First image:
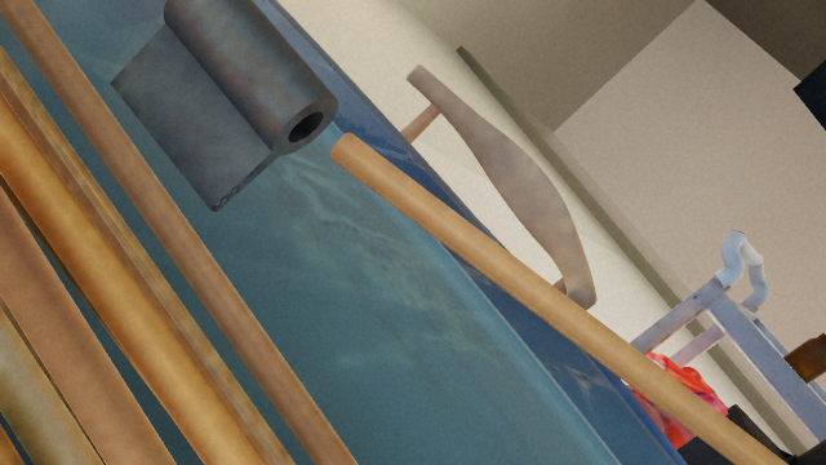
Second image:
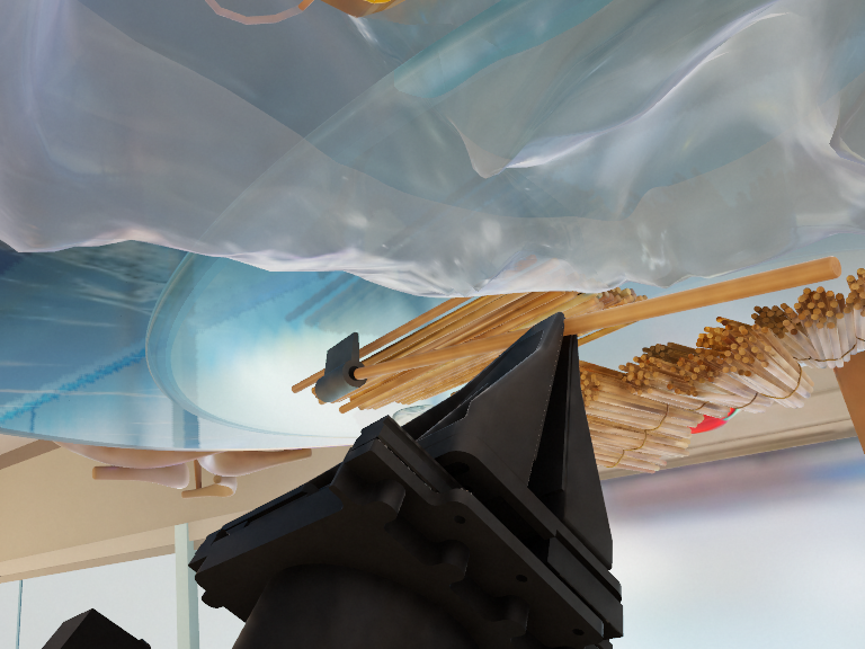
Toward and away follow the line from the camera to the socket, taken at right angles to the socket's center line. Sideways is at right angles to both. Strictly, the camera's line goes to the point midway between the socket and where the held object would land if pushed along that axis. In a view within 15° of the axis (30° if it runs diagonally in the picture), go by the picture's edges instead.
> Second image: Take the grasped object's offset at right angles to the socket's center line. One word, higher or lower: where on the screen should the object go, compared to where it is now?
higher
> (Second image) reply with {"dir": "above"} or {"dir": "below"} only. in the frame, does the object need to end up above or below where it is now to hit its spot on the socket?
{"dir": "above"}
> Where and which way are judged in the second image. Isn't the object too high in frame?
No
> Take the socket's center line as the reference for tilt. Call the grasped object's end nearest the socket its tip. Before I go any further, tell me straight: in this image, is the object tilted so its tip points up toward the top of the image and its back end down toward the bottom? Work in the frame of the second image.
Yes
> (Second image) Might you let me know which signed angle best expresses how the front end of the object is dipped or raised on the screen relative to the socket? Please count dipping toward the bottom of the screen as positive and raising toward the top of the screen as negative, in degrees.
-7°
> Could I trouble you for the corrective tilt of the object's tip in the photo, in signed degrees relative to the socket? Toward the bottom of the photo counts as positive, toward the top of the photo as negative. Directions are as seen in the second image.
+7°
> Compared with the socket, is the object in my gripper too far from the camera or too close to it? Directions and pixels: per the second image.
It's too close to the camera.
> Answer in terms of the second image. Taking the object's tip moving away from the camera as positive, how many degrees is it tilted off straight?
11°
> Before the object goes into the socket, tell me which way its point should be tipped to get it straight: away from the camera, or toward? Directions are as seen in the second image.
Toward
